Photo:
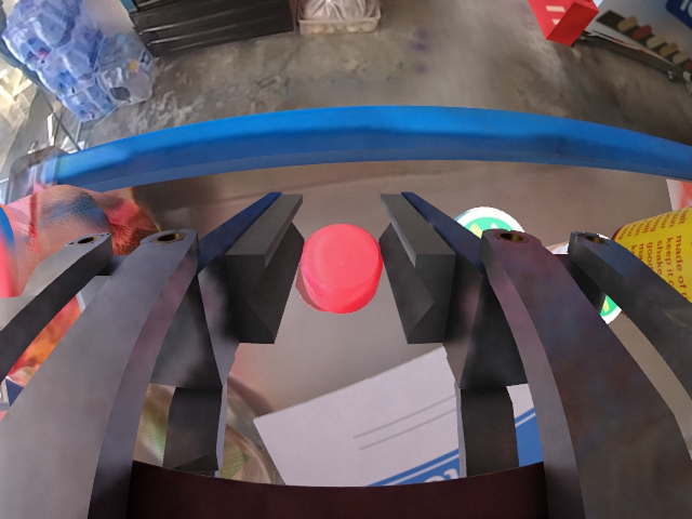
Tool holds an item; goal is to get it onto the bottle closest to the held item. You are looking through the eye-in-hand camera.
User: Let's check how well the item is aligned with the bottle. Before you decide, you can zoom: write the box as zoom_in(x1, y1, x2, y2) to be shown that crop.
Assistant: zoom_in(230, 170, 410, 350)
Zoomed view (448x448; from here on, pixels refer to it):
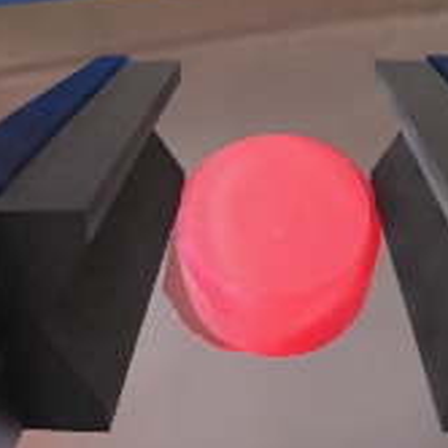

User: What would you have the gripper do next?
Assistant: Swing the item's rear end 22° toward the bottom of the picture, pivoting on its leading end. Shift the item 8 mm to the left. Then slide it straight on.

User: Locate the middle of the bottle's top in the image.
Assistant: (231, 272)

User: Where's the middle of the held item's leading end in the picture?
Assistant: (277, 270)

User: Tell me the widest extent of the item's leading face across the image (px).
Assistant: 186 px

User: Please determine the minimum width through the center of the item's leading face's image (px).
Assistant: 167 px

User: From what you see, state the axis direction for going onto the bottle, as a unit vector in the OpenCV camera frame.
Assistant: [-0.01, 0.11, 0.99]

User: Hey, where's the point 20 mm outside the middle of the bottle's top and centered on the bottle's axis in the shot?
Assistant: (222, 266)

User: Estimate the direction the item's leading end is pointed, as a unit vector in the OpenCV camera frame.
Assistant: [-0.01, 0.47, 0.88]

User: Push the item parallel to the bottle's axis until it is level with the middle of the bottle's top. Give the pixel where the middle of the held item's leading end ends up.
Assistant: (278, 272)

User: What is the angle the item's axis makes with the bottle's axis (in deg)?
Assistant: 22°
